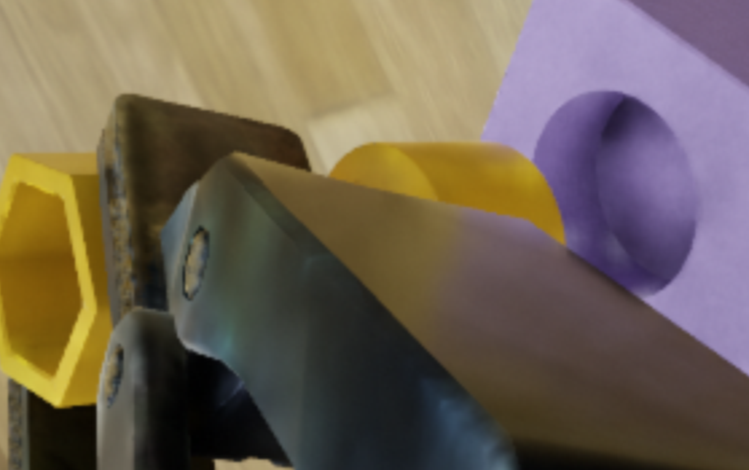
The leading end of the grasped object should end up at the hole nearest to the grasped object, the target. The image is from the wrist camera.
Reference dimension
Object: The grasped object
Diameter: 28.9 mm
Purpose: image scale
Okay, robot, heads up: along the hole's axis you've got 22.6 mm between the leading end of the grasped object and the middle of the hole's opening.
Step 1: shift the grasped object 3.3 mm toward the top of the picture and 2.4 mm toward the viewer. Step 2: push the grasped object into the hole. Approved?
No. Tilt the grasped object's rear end 7° toward the bottom of the picture, pivoting on its leading end. Then make that move, and slide it straight in.
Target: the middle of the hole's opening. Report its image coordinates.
(609, 196)
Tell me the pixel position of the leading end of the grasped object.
(491, 248)
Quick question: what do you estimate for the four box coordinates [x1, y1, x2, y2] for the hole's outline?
[530, 90, 697, 301]
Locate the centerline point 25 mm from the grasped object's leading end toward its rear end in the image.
(341, 258)
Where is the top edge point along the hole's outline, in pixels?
(585, 91)
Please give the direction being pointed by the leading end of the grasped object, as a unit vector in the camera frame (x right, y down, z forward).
[0.79, -0.03, 0.62]
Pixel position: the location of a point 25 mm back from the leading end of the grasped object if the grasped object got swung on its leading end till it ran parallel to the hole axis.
(349, 282)
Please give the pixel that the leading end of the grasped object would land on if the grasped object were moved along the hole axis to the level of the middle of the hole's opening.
(602, 221)
